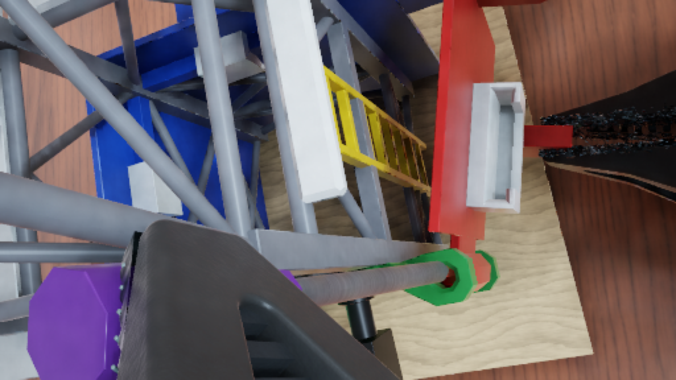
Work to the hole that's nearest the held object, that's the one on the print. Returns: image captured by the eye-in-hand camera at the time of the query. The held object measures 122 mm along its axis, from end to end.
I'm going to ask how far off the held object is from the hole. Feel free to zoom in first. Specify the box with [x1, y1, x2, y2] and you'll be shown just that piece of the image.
[360, 190, 500, 330]
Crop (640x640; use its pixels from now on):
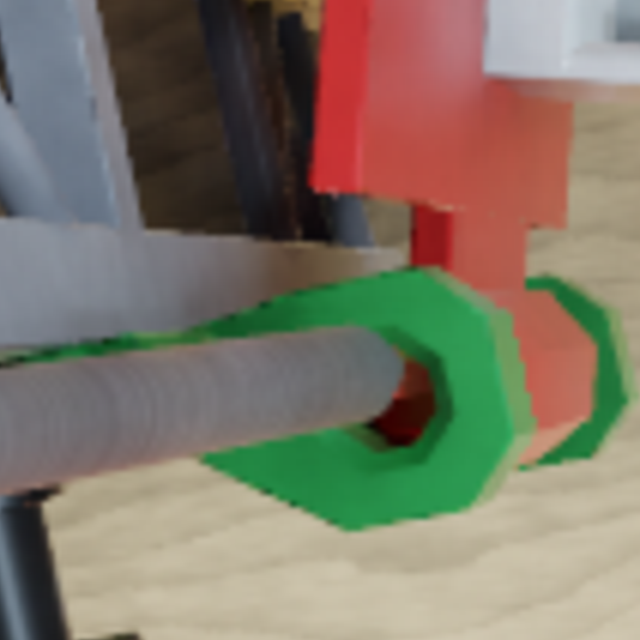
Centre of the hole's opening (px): [379, 399]
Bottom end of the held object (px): [388, 367]
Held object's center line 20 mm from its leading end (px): [260, 388]
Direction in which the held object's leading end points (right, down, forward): [0.52, 0.05, 0.85]
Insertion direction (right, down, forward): [0.36, 0.10, 0.93]
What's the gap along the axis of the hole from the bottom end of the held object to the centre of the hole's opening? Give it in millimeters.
Can't tell exactly when looking along the axis: probably 0 to 13 mm. A side view would settle it.
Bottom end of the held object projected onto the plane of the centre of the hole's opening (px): [398, 366]
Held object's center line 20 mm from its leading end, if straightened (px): [320, 375]
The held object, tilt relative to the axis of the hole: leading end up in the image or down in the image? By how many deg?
2 deg up
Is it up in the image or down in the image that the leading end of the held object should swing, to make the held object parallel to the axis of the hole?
Down
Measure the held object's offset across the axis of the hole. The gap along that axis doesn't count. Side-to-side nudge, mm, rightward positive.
-1.3 mm
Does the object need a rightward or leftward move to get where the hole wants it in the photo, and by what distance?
Leftward, 1.3 mm
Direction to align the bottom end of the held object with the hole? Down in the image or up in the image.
Down
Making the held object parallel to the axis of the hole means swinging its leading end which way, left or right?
Left
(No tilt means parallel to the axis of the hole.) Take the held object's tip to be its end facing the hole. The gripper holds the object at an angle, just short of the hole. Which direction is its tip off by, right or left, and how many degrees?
Right, 10 degrees
